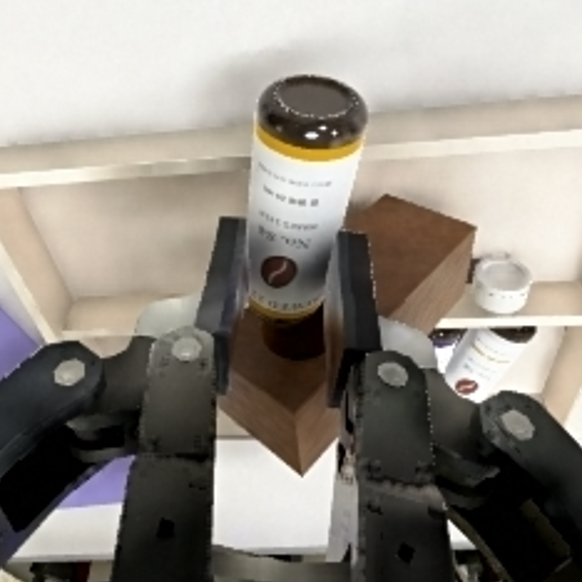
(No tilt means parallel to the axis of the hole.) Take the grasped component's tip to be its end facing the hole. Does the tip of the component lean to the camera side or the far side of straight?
It leans to the far side, by 7°.
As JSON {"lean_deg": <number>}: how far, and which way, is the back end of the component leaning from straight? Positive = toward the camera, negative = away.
{"lean_deg": 7}
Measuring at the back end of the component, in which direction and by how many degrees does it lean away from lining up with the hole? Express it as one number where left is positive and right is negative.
-10°
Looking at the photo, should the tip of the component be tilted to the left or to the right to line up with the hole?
To the right.
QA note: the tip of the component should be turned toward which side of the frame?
Right
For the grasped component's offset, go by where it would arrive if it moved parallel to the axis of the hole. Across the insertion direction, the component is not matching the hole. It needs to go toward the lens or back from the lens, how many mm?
Toward the lens, 2 mm.
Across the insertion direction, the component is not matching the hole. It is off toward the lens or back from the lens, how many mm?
Back from the lens, 2 mm.
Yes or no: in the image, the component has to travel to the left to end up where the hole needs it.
No
